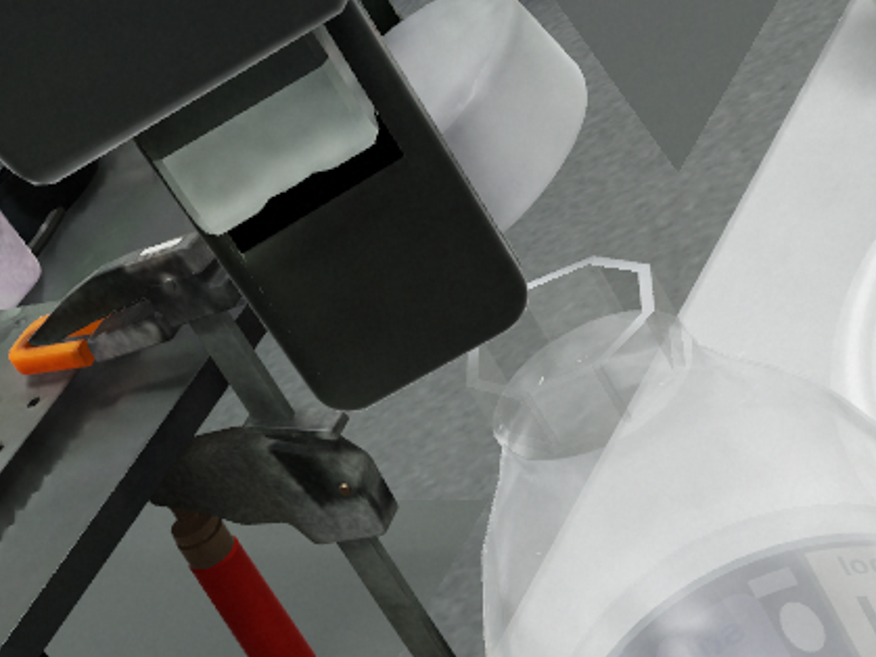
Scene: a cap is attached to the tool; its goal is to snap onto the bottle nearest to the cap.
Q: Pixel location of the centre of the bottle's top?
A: (558, 326)
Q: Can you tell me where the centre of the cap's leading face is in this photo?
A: (469, 178)
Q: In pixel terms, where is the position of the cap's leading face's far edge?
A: (438, 125)
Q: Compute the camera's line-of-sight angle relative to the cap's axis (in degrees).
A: 65.1°
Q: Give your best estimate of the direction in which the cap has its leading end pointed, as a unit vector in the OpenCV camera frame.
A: [0.69, 0.60, 0.41]
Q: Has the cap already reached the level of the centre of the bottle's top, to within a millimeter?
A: No
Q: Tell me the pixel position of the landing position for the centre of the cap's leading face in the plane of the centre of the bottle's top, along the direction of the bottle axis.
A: (596, 393)
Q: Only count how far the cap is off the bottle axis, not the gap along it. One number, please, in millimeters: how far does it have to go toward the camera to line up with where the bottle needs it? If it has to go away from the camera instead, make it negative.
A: -15.7 mm
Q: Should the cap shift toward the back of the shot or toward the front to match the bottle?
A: Toward the back
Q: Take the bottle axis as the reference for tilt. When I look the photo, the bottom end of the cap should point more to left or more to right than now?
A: left
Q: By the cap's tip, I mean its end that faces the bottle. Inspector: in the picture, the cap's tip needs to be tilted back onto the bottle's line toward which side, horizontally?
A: Left
